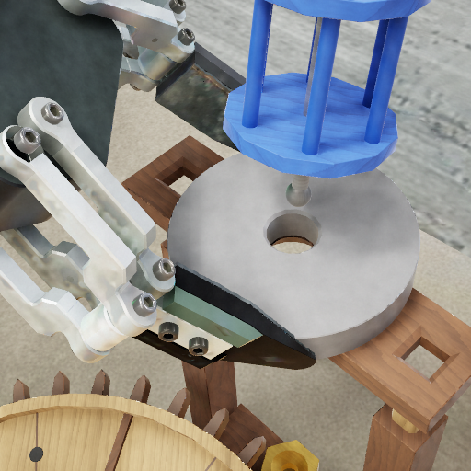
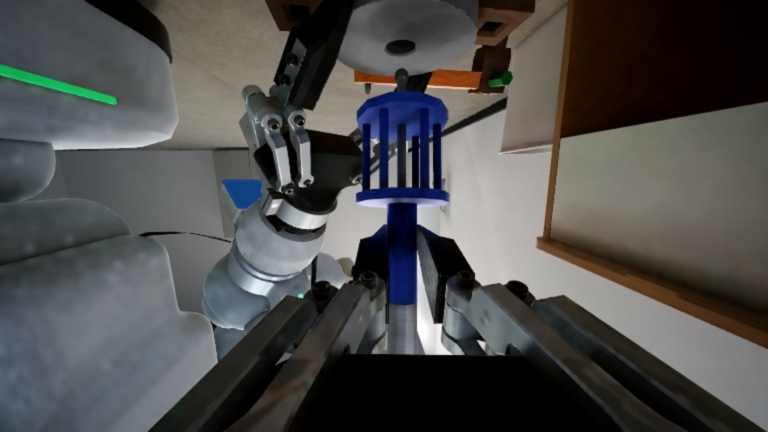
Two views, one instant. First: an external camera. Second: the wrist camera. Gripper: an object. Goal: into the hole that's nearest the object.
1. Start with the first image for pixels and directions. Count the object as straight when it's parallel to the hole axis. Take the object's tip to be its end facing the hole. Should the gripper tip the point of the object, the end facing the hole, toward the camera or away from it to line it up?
Away from it
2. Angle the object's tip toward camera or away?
away
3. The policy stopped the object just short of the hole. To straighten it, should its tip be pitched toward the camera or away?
Its tip should be pitched away from the camera.
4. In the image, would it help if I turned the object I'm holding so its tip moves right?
Yes
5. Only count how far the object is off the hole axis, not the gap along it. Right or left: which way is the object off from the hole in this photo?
It's off to the right.
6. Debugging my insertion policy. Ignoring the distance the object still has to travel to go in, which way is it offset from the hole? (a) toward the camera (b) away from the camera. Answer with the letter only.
b
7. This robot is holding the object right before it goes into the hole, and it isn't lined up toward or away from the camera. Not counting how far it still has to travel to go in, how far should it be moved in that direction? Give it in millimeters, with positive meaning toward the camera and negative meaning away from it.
+1 mm
